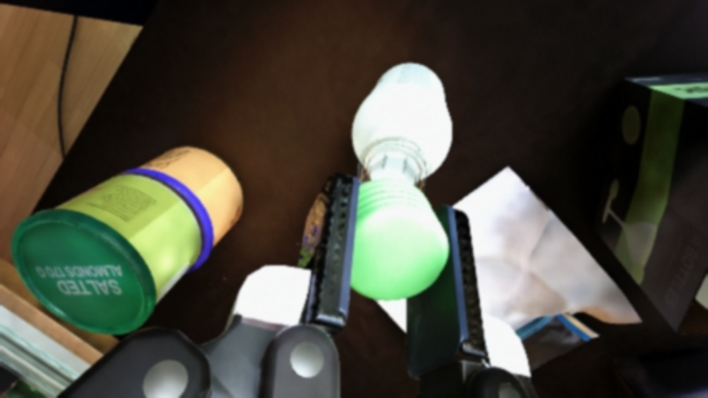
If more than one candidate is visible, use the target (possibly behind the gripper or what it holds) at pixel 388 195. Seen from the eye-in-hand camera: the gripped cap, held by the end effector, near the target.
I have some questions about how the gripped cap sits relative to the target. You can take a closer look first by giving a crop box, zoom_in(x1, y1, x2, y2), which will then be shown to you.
zoom_in(260, 90, 480, 310)
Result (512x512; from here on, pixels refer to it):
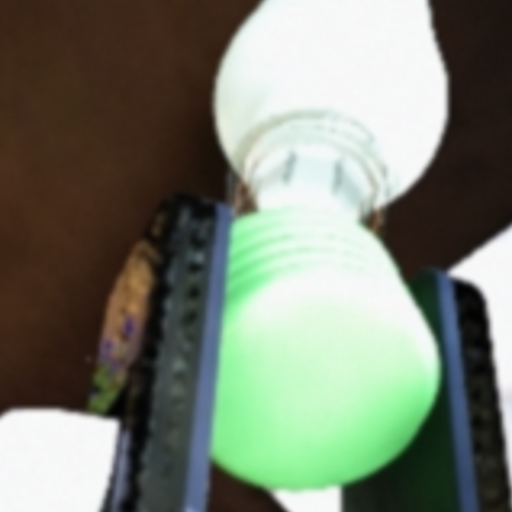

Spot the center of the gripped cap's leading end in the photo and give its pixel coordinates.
[285, 304]

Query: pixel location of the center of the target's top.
[299, 245]

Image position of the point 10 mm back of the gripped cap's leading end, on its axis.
[300, 353]

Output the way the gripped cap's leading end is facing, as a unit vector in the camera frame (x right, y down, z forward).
[-0.09, -0.45, 0.89]

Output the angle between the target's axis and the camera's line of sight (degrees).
26 deg

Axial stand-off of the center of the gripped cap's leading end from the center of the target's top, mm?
27 mm

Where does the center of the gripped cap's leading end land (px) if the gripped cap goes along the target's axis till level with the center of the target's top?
[305, 211]

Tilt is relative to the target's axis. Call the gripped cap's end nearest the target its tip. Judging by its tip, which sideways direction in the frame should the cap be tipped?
Right

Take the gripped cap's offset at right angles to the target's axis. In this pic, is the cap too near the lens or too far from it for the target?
Too near

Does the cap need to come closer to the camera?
No.
